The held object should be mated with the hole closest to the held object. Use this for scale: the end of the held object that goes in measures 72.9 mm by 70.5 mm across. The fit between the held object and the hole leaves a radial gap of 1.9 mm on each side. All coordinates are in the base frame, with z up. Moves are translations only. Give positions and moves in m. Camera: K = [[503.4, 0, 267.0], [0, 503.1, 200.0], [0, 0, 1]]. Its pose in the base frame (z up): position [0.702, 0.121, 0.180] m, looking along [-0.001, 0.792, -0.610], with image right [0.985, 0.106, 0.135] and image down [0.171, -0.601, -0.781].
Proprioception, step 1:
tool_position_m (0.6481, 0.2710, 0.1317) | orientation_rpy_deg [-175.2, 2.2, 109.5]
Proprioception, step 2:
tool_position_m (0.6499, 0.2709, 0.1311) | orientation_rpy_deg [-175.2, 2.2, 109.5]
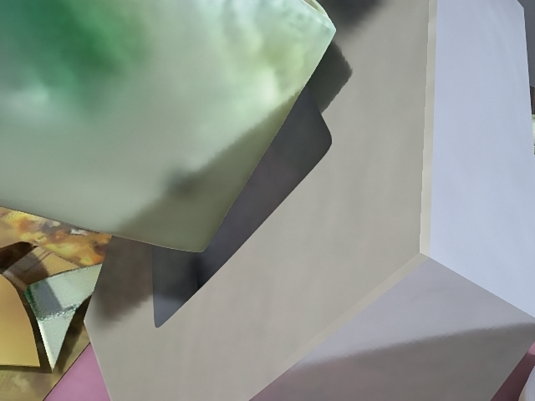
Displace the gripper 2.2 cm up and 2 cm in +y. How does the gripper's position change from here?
(0.0000, 0.0200, 0.0220)
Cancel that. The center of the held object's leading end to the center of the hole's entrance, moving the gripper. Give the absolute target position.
(0.6463, 0.2632, 0.1109)
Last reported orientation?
[-175.2, 2.2, 109.5]
